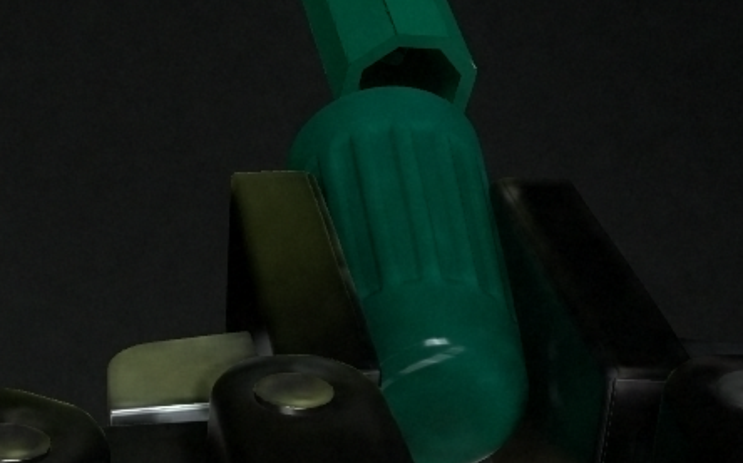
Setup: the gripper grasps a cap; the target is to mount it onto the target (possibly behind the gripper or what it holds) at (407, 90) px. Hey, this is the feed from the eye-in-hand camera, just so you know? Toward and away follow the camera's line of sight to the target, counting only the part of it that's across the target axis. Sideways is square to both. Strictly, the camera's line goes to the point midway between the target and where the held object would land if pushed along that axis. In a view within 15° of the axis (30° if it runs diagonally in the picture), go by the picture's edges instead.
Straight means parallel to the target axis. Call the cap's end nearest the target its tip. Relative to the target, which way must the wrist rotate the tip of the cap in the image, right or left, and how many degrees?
Left, 4.2 degrees
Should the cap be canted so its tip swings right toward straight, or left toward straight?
Left
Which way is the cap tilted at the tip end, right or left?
Right
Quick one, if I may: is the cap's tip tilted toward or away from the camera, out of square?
Away
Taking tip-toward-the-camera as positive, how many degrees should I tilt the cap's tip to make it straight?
3.9 degrees
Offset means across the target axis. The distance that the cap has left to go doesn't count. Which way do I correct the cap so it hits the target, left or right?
right
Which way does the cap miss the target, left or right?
left
